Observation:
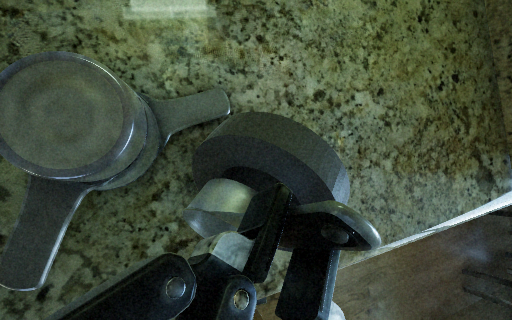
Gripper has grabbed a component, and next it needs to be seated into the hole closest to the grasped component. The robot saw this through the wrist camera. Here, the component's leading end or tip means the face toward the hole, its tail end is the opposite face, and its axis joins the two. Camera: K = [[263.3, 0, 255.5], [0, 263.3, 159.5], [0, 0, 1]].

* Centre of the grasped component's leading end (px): x=243, y=202
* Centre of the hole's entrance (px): x=258, y=202
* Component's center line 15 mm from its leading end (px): x=232, y=222
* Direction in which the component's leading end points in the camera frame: [0.42, -0.73, 0.53]
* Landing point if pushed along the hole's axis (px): x=247, y=196
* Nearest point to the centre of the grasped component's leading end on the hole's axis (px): x=254, y=209
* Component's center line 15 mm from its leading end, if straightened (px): x=231, y=220
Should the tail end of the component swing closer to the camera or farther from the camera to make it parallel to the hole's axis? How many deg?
9° closer
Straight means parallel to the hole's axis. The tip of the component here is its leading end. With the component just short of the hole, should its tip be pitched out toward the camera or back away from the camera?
Back away from the camera
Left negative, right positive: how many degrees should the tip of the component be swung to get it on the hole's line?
4°
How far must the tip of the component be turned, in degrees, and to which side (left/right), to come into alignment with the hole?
4 degrees, right
